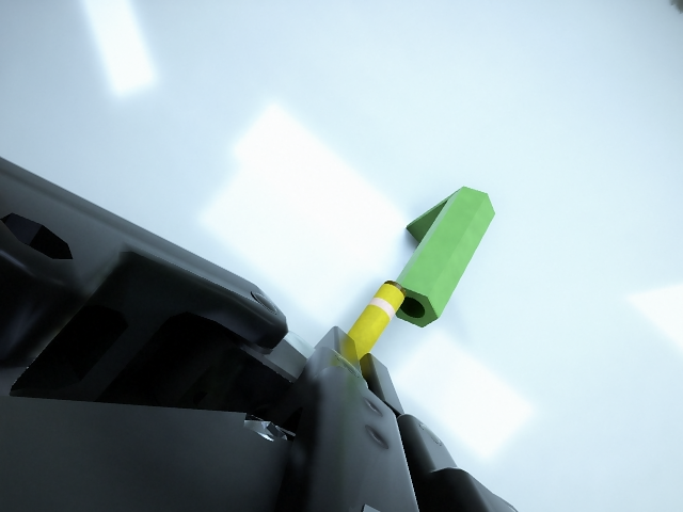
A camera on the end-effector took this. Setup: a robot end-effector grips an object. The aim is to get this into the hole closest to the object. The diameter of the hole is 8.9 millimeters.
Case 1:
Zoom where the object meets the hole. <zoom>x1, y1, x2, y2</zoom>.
<zoom>360, 200, 520, 360</zoom>
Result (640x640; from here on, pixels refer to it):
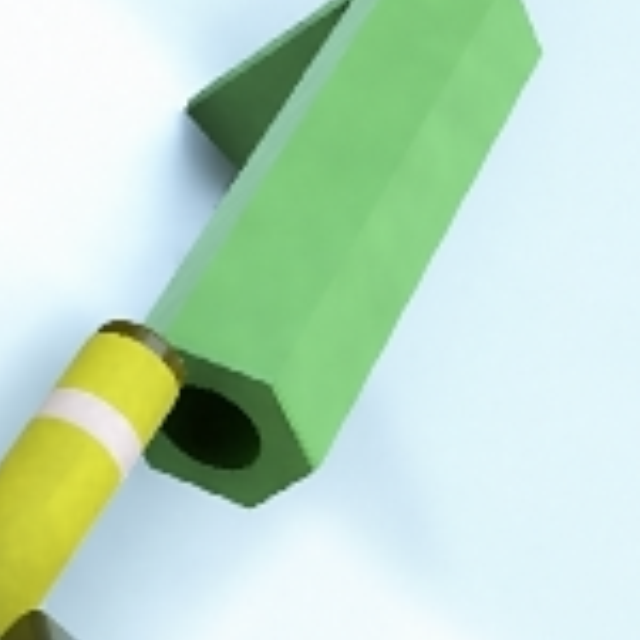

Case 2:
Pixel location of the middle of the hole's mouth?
[207, 427]

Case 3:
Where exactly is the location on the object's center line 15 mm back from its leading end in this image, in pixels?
[41, 501]

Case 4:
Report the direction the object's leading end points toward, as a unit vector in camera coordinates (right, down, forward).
[0.53, -0.66, 0.53]

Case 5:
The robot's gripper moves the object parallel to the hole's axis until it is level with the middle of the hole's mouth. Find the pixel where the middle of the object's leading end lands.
[156, 331]

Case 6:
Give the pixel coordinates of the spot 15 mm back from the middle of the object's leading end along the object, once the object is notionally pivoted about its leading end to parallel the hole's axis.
[51, 496]

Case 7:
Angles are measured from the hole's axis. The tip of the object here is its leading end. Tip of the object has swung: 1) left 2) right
2

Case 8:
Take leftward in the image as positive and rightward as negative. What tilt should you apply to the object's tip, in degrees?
2°

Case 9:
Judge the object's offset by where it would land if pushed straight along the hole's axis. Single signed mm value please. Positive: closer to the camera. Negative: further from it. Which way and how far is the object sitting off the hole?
6.8

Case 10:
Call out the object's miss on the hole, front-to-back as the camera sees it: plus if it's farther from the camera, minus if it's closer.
-6.8 mm

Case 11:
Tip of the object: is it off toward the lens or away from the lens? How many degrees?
Toward the lens, 5°

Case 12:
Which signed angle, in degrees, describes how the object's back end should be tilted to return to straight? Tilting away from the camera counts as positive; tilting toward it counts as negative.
-5°

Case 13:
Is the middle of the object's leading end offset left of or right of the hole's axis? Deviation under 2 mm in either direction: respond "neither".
left

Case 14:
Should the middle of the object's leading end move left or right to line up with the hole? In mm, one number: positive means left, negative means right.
-7.0
